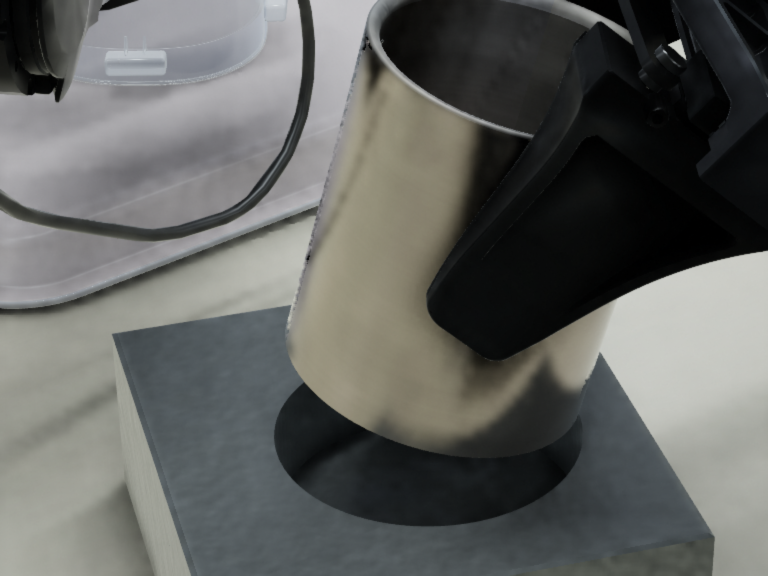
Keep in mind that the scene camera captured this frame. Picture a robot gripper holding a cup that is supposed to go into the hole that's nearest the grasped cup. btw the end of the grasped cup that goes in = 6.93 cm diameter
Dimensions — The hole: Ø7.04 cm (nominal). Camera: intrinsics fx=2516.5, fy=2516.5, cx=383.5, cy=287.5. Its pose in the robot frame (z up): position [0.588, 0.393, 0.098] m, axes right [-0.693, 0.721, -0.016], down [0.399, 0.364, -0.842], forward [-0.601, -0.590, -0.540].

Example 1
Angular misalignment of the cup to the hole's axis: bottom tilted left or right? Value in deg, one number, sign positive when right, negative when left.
-15
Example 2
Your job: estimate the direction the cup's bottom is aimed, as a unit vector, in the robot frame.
[0.18, -0.18, -0.97]
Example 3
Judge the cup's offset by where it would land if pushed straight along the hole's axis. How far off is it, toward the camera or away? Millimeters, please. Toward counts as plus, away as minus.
-6.5 mm
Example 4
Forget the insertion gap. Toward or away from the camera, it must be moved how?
Toward the camera
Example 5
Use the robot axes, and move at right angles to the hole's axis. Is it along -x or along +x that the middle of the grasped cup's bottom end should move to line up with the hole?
+x
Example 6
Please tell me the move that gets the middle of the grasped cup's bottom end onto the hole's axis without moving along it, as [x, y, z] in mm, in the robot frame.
[5.7, 3.4, 0.0]
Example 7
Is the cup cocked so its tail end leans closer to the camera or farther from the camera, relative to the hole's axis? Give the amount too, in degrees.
0°
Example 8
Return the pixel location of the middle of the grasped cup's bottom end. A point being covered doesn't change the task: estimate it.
(434, 363)
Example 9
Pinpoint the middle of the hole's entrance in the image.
(428, 430)
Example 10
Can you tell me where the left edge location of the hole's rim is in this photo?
(274, 431)
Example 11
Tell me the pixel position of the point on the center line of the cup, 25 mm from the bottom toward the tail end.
(461, 272)
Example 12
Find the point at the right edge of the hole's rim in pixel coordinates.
(582, 429)
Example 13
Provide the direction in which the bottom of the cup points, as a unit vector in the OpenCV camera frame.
[-0.24, 0.82, 0.52]
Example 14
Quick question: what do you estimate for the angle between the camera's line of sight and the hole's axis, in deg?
54
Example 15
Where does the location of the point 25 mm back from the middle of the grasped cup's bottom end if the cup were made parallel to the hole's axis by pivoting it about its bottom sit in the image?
(433, 270)
